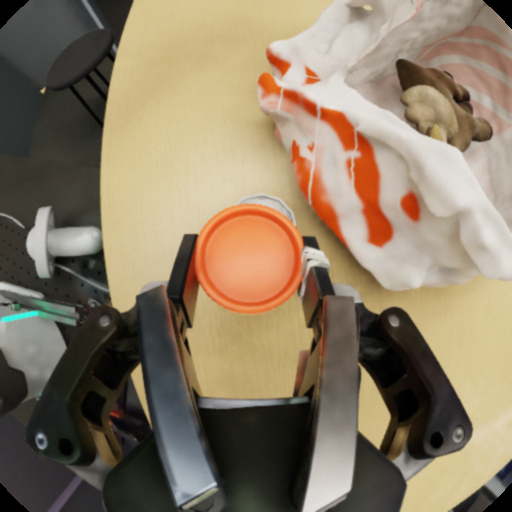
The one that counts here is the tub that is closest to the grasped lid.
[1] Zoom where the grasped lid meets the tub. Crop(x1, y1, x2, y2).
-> crop(160, 120, 380, 340)
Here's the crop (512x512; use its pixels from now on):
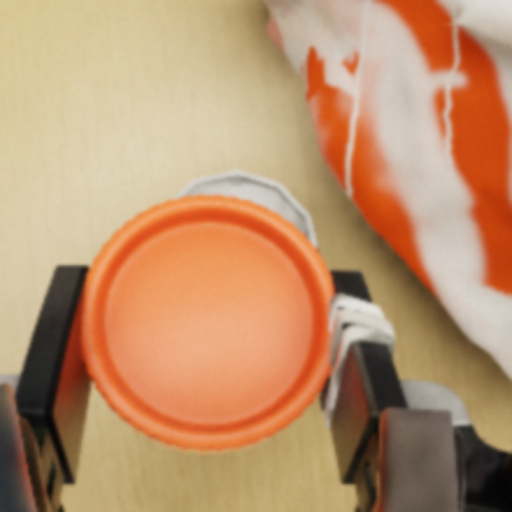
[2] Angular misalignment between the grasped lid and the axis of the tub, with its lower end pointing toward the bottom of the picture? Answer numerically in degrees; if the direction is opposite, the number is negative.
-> 14
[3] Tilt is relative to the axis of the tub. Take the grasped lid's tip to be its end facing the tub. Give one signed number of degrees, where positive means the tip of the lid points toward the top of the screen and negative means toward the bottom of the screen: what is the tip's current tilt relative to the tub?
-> -14
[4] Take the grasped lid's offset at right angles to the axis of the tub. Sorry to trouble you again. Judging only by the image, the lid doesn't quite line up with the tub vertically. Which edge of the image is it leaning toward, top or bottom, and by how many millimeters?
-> Bottom, 18.7 mm
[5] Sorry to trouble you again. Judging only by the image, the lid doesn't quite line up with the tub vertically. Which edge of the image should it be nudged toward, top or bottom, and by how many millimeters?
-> Top, 18.7 mm
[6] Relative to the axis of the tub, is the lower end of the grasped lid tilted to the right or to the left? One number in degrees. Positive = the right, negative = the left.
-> -2
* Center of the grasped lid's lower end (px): (208, 326)
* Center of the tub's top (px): (234, 253)
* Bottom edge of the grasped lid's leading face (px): (209, 454)
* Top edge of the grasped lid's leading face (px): (208, 210)
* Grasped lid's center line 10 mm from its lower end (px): (210, 313)
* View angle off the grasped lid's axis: 13°
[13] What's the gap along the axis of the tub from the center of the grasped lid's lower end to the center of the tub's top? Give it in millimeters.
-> Unclear when looking along the axis: about 24 to 40 mm. A look from the side would settle it.
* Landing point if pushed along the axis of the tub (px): (210, 325)
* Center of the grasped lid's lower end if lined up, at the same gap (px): (239, 235)
